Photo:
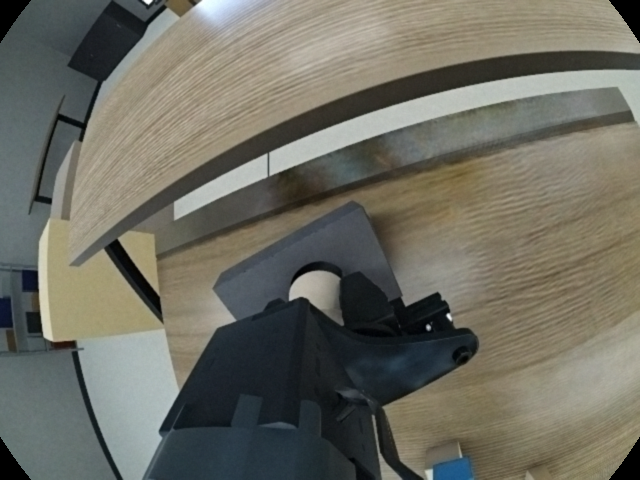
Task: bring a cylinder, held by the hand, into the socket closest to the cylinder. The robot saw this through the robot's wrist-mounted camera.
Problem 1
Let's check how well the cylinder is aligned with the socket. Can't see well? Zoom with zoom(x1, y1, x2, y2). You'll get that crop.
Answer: zoom(270, 230, 390, 350)
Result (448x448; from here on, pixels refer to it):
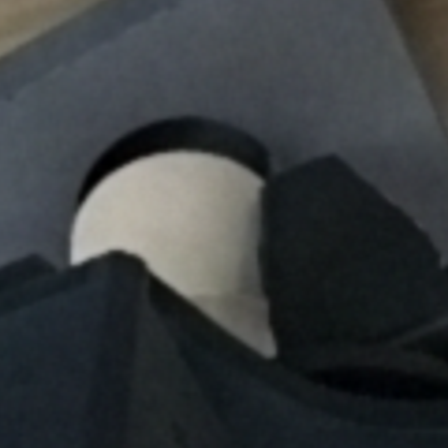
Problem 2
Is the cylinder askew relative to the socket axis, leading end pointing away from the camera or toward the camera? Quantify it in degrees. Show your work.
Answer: If it were straight, the cylinder would be seen about 29° from end-on
It's seen about 35° from end-on
Its back end leans 35 - 29 = 6° away from the camera, so its leading end points toward the camera
So: toward, 6 deg
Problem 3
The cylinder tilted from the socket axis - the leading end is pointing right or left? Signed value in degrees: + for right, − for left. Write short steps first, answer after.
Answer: Leading end at [179, 240]
10 mm back along its center line: [182, 283]
If it were straight, that would be at [188, 276]
The difference has a component of 7.4 px left
At about 7.53 px/mm, that's 7.4 / 7.53 = 1.0 mm
Its back end leans asin(1.0 / 10) = 6° that way, so its leading end points right
So: 6
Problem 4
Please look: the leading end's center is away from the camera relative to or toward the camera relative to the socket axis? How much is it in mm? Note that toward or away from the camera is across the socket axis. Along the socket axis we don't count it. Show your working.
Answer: Leading end at [179, 240], socket at [182, 215]
Gap along the axis ≈ 11.6 mm
Pushed straight in, it lands at [170, 205]
Its miss has a component of 12.9 px toward the camera
Scale that way ≈ 5.77 px/mm
Offset = 12.9 / 5.77 = 2.2 mm
So: toward, 2.2 mm
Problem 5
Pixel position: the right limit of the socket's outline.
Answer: [285, 187]
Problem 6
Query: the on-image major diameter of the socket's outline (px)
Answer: 214 px
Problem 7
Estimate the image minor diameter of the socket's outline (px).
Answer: 184 px
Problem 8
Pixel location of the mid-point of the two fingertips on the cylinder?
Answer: [189, 278]
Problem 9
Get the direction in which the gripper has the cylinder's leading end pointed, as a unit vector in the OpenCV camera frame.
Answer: [-0.05, -0.39, 0.92]
